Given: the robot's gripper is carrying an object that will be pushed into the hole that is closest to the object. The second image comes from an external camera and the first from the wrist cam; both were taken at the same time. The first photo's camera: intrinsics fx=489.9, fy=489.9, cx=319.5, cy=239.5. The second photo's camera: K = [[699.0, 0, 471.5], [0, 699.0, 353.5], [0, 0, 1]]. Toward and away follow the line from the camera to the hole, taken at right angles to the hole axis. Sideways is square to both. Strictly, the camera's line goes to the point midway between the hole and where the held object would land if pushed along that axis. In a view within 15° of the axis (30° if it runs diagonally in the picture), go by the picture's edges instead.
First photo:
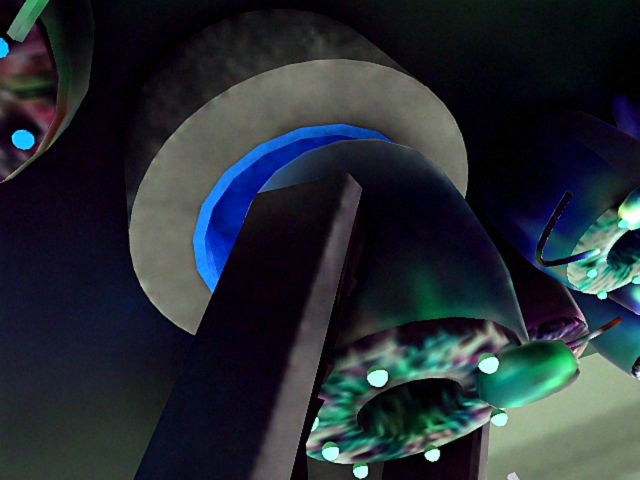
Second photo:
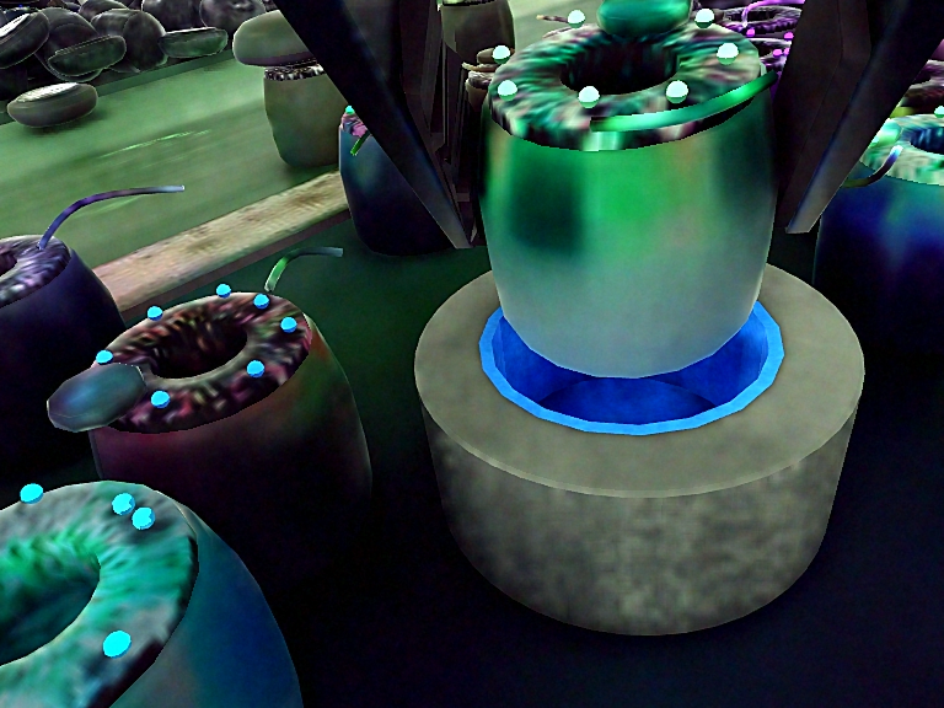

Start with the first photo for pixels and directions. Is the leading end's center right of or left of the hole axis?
Right

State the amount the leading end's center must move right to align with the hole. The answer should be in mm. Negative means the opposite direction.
-7.6
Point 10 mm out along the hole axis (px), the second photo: (624, 292)
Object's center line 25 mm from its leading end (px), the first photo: (375, 308)
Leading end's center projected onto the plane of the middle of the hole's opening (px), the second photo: (624, 313)
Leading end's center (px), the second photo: (624, 294)
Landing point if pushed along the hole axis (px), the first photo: (339, 214)

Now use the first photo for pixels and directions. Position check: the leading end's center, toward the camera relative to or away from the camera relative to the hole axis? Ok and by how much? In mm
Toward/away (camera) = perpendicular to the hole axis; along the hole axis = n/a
1.9 mm toward
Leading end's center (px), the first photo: (346, 225)
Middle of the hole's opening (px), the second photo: (624, 335)
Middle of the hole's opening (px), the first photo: (314, 234)
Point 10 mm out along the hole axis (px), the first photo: (328, 260)

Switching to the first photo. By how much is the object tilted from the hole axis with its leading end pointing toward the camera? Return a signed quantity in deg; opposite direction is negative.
0.7

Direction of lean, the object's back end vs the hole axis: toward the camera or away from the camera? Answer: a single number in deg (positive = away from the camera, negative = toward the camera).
0.7
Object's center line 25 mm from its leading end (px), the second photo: (621, 187)

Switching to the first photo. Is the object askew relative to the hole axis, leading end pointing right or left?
Right
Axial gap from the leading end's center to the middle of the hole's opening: 4.7 mm

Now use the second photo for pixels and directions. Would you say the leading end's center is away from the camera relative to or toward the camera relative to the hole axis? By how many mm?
7.8 mm away

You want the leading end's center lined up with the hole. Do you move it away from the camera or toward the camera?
Toward
